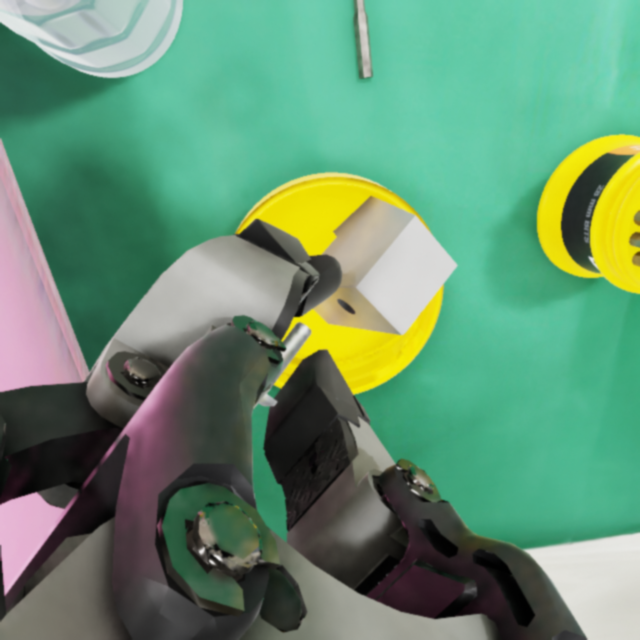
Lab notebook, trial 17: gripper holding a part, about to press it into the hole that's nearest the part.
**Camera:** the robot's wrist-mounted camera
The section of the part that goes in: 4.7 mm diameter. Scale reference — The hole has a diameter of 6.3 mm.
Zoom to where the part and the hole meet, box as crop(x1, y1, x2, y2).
crop(250, 230, 400, 380)
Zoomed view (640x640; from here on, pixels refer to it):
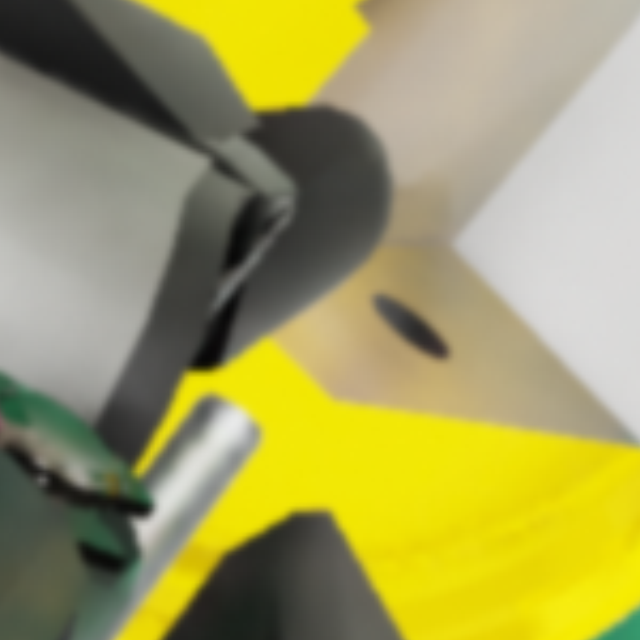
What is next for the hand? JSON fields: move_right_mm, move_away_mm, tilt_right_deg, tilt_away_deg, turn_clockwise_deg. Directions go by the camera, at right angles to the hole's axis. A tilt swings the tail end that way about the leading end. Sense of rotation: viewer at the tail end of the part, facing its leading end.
{"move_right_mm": 5.0, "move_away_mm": 1.8, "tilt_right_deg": -3, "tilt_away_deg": -1, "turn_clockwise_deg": 0}
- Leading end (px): [236, 411]
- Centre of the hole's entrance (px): [410, 327]
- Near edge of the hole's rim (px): [420, 317]
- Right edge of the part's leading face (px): [267, 434]
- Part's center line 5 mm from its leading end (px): [188, 476]
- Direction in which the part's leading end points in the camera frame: [0.58, -0.79, 0.19]
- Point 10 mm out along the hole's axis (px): [312, 446]
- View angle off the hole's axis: 74°
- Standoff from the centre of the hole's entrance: 11.7 mm
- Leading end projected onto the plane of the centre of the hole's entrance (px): [354, 270]
